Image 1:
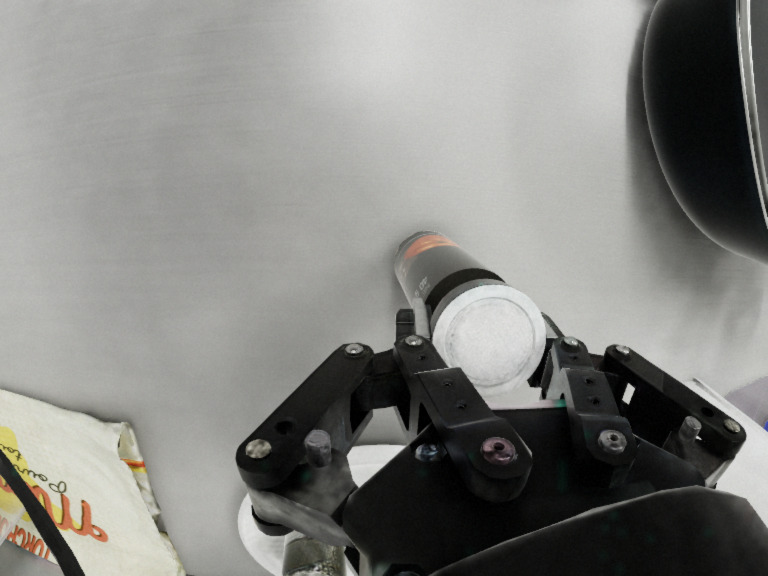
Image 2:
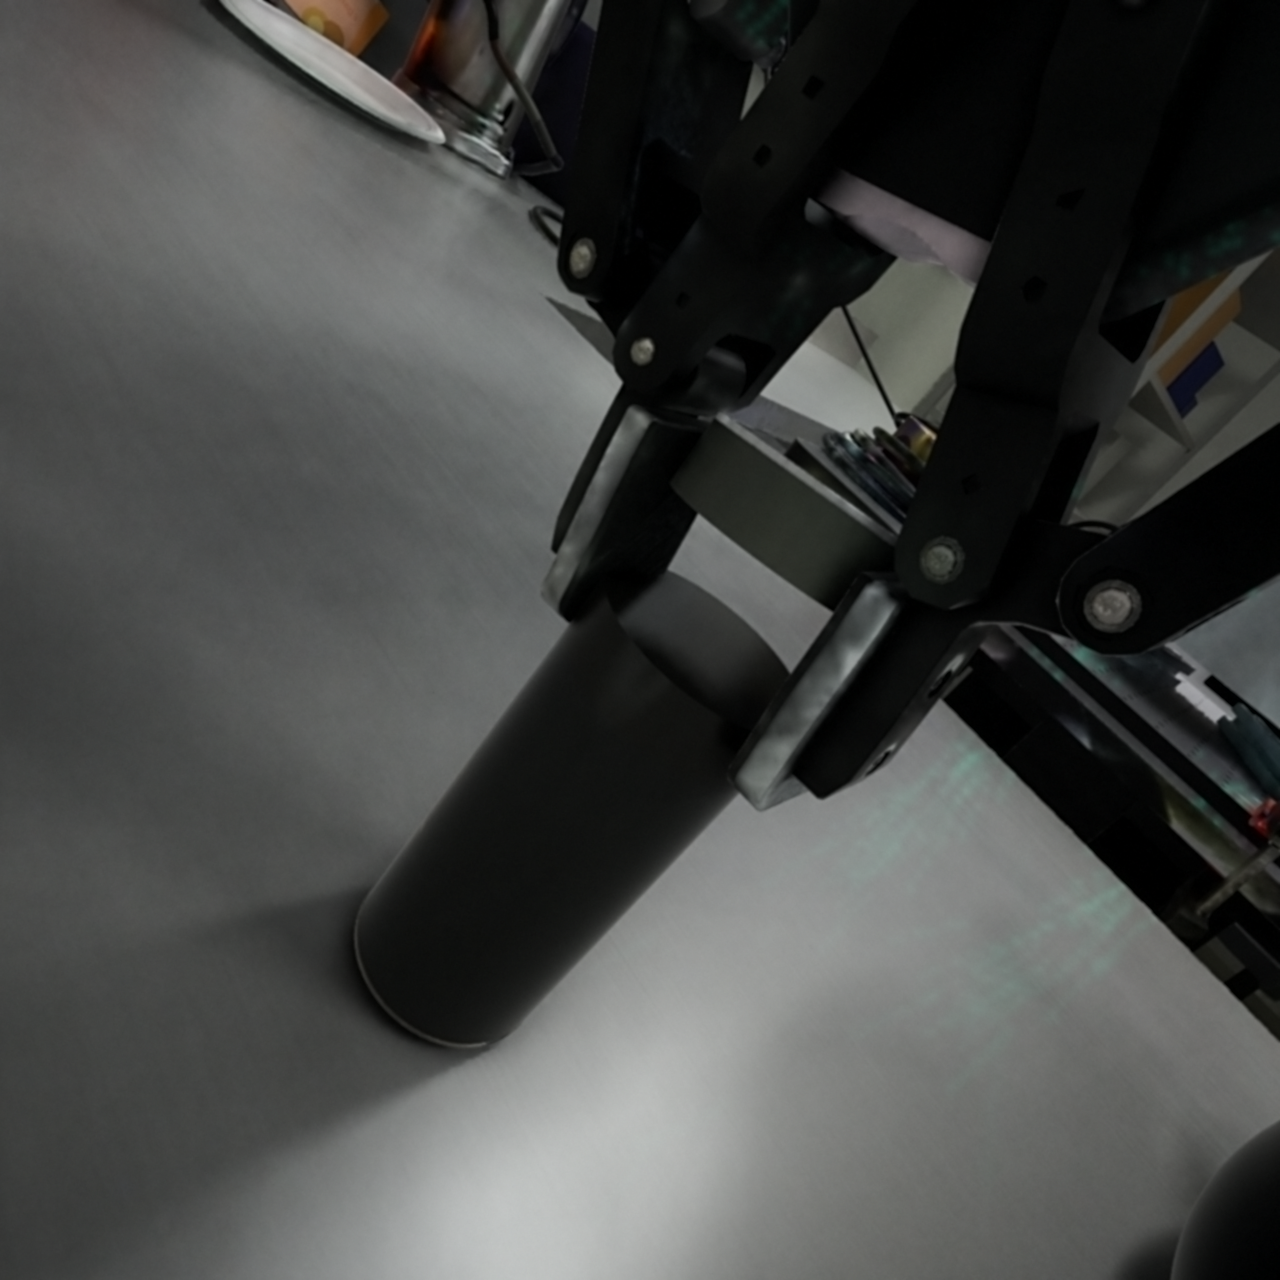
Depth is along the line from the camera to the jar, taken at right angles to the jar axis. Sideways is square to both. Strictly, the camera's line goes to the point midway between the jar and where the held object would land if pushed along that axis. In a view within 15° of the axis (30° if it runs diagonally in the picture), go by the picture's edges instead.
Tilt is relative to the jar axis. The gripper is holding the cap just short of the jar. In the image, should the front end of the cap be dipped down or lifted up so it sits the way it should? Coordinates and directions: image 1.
up
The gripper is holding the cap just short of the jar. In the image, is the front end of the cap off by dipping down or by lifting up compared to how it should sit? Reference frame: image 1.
down
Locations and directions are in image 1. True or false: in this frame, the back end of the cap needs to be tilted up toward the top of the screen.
False
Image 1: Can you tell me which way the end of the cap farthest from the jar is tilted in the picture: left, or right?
Left
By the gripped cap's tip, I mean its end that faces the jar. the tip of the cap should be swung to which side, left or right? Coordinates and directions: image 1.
left
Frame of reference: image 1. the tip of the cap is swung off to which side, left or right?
right
